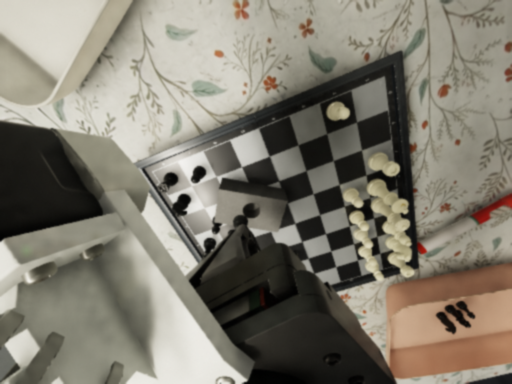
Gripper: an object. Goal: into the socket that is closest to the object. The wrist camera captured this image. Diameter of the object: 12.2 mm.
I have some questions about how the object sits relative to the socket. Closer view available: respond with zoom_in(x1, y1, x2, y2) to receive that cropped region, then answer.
zoom_in(200, 170, 300, 270)
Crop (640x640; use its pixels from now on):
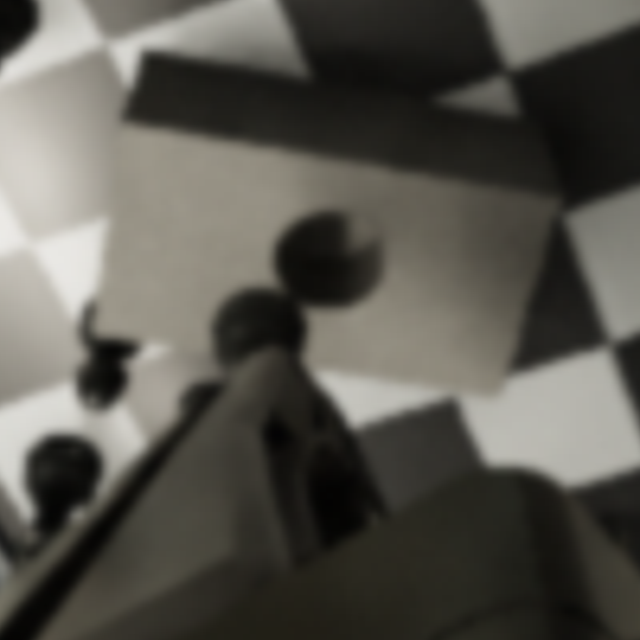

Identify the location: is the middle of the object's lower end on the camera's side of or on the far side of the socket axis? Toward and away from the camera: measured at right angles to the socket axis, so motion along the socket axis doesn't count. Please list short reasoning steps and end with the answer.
Leading end at x=260, y=325, socket at x=329, y=261
Gap along the axis ≈ 21.9 mm
Pushed straight in, it lands at x=266, y=239
Its miss has a component of 20.1 px towards the camera
Scale that way ≈ 5.99 px/mm
Offset = 20.1 / 5.99 = 3.4 mm
=> camera's side

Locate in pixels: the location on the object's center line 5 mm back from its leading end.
x=258, y=347

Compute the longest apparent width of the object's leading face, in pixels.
95 px

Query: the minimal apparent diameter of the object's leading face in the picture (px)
79 px

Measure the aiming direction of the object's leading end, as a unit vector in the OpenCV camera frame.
[-0.02, -0.43, 0.90]

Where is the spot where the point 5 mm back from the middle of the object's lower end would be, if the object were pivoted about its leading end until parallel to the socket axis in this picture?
x=258, y=347
